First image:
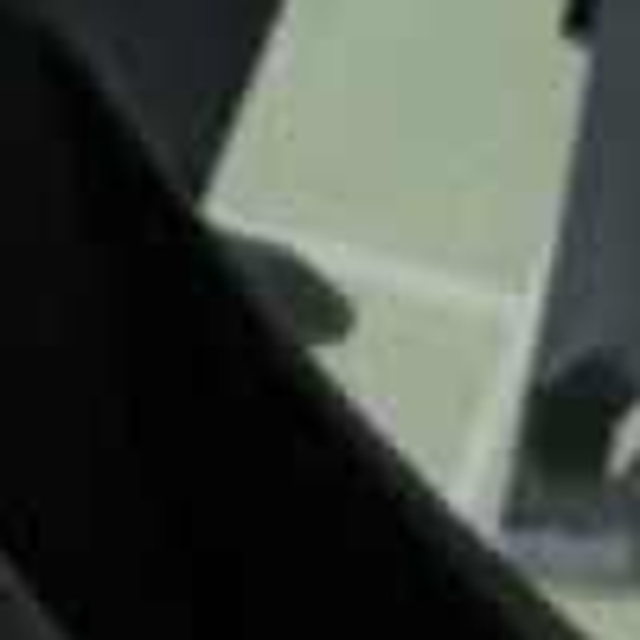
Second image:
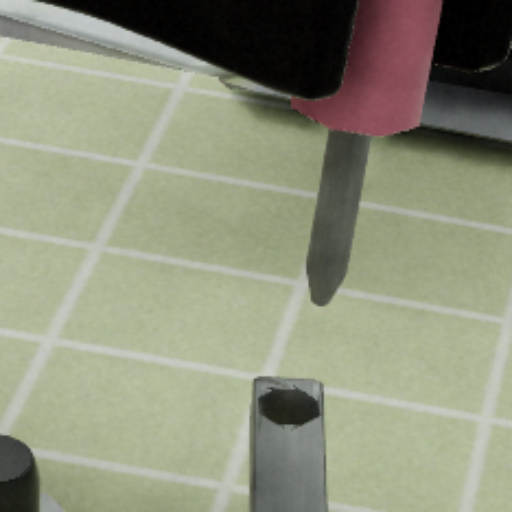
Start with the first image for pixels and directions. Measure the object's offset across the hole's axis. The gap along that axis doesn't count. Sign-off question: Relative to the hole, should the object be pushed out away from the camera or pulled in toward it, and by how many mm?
In toward the camera, 2 mm
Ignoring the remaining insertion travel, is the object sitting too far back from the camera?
Yes.
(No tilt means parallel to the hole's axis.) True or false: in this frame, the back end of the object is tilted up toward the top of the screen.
False
